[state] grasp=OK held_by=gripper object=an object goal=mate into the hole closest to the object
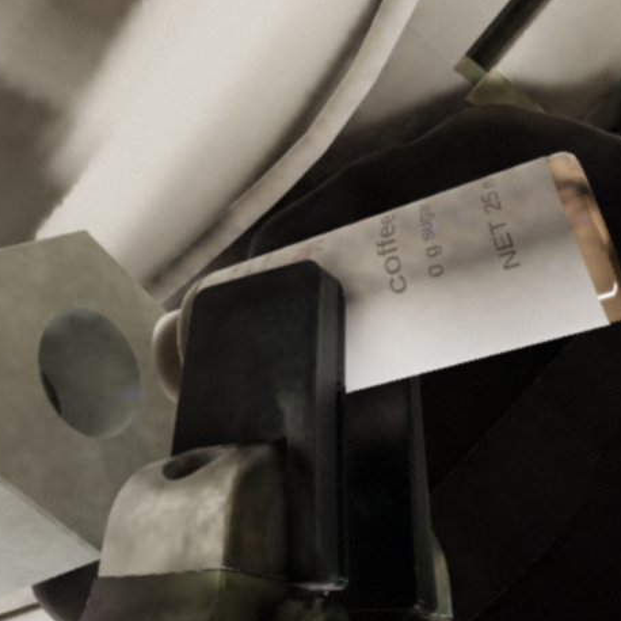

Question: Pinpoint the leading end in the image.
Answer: [181, 358]
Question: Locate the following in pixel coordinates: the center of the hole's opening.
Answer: [93, 370]
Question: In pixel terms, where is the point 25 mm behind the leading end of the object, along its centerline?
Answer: [311, 319]
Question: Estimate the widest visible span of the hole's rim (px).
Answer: 135
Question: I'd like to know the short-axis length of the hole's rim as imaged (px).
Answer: 96
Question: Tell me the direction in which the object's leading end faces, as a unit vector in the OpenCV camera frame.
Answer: [-0.88, 0.34, 0.33]
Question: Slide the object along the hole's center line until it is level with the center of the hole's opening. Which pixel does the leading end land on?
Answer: [91, 403]
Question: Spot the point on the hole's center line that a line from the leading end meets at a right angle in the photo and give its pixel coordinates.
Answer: [180, 325]
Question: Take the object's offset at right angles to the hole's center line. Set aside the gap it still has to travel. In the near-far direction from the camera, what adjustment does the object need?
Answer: Move it farther from the camera.
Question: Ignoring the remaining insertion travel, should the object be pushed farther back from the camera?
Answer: Yes.
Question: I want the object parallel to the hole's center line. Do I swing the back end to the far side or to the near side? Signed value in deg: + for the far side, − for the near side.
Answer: -1
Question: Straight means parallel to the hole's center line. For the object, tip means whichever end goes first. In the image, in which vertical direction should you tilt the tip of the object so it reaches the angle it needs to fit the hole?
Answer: Down
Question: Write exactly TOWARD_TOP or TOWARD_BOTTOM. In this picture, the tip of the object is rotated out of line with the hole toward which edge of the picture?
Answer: TOWARD_TOP
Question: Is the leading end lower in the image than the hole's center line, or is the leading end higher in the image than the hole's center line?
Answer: Lower
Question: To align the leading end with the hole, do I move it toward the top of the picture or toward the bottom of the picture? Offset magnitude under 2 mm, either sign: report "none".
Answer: Up
